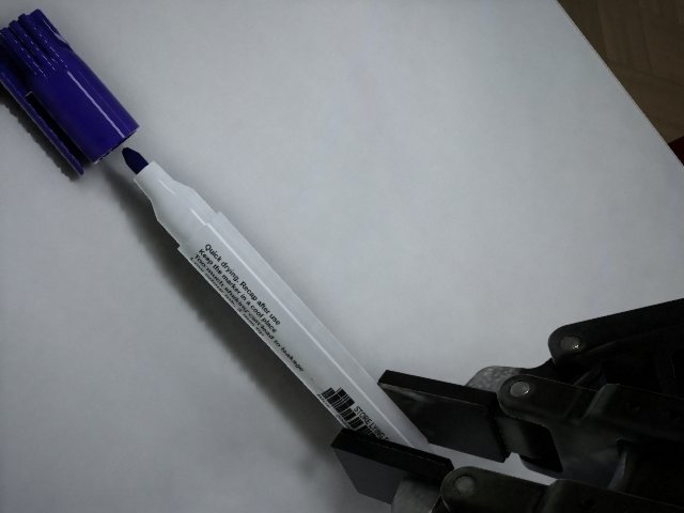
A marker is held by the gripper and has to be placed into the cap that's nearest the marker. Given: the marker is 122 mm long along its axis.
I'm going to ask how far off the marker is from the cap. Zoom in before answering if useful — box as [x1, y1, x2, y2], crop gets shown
[80, 90, 240, 250]
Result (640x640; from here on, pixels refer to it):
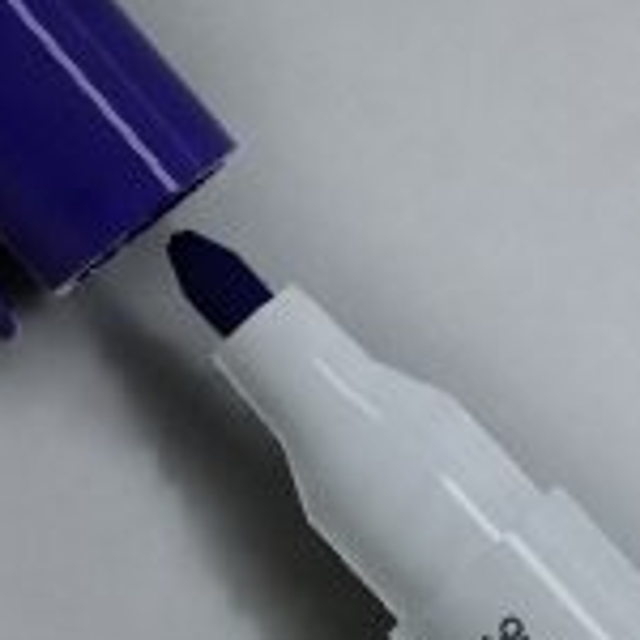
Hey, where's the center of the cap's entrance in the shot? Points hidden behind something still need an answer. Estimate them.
(147,223)
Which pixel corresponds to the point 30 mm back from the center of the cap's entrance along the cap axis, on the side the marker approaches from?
(449,573)
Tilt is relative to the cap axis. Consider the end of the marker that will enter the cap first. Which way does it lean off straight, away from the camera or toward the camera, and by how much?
Away from the camera, 5°
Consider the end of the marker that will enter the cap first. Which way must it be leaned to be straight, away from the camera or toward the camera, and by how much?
Toward the camera, 5°
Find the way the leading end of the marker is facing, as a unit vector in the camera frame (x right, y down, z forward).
[-0.66, -0.74, -0.17]
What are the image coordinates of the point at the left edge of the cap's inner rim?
(67,287)
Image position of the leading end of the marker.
(172,233)
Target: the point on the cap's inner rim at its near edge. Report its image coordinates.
(144,220)
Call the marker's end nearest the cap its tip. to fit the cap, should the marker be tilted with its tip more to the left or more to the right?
right
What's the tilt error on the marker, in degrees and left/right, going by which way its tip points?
2° left
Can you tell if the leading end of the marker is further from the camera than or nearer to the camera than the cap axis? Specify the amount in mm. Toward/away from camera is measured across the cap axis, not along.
Hard to tell from this view: probably between 16 mm nearer and 12 mm further. A closer look or another angle would help.
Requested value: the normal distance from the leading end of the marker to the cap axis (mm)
2
